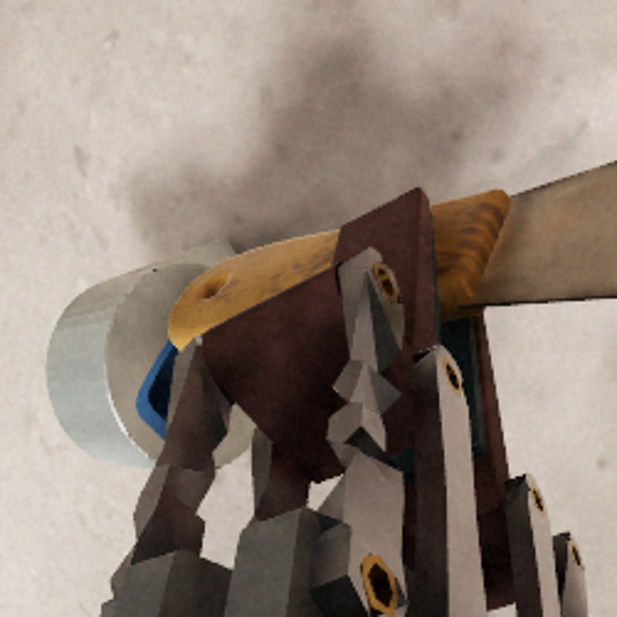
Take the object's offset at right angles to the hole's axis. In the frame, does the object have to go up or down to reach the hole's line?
It has to go down in the frame.

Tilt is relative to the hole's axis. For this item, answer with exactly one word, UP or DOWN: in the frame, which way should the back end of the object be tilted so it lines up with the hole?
DOWN

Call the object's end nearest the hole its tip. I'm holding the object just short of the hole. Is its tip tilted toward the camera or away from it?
Toward the camera.

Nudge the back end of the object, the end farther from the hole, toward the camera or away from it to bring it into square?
Toward the camera

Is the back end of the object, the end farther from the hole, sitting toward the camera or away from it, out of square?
Away from it

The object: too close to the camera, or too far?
Too close

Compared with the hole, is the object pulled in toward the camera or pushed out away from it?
Pulled in
